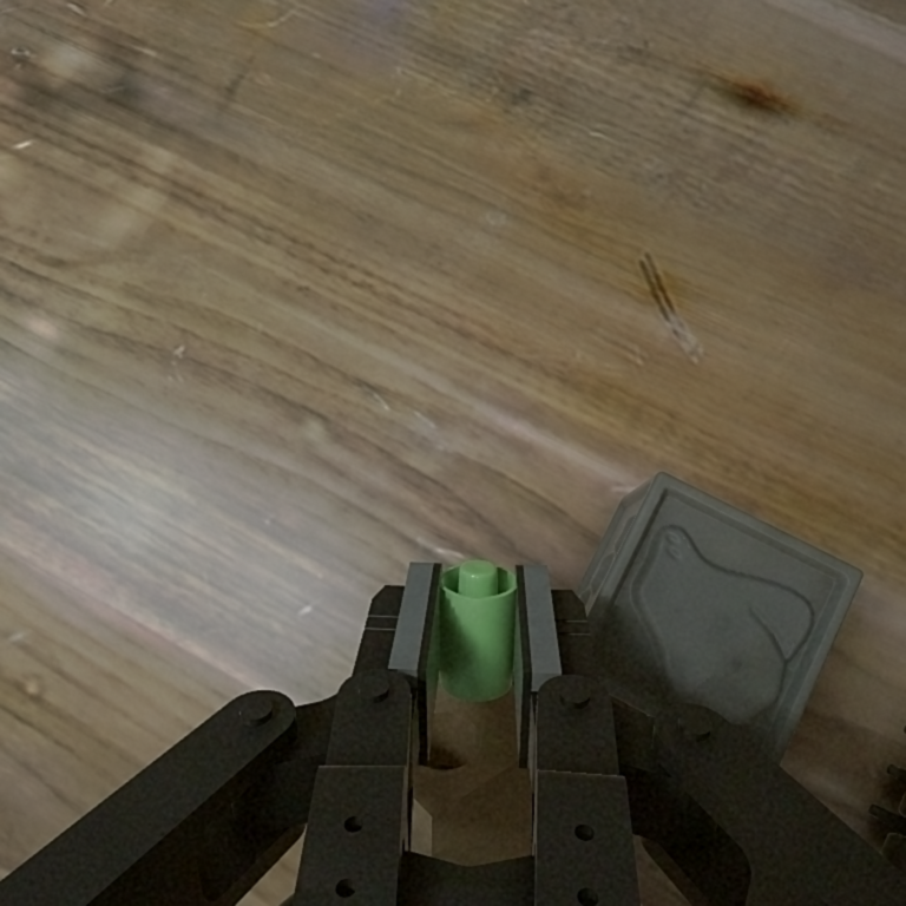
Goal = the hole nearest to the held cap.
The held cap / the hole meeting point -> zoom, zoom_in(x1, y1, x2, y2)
zoom_in(290, 420, 660, 790)
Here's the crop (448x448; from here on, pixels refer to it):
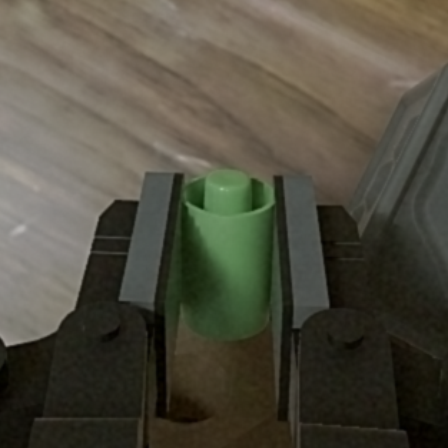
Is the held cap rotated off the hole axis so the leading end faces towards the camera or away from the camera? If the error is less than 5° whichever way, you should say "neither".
towards
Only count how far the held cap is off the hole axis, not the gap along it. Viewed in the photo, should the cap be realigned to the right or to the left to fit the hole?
Left
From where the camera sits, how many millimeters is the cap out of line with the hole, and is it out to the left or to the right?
7.0 mm, to the right
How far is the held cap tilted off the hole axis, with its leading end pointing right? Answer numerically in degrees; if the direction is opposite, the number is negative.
0
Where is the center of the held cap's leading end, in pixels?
[225, 315]
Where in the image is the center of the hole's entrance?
[184, 387]
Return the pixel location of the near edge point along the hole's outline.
[183, 423]
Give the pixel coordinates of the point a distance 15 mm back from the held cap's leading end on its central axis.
[227, 240]
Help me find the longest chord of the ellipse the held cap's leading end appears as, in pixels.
88
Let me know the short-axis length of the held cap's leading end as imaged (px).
49
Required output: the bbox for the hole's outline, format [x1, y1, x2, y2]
[137, 354, 232, 423]
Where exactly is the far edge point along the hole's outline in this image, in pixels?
[186, 354]
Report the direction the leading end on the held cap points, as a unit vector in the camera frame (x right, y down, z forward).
[-0.01, 0.96, 0.29]
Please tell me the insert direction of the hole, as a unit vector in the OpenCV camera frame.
[-0.02, 0.91, 0.41]
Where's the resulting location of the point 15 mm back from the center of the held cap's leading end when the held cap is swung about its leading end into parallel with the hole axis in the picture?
[227, 246]
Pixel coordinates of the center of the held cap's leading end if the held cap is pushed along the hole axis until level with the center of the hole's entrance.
[222, 387]
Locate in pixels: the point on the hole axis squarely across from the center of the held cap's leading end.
[186, 314]
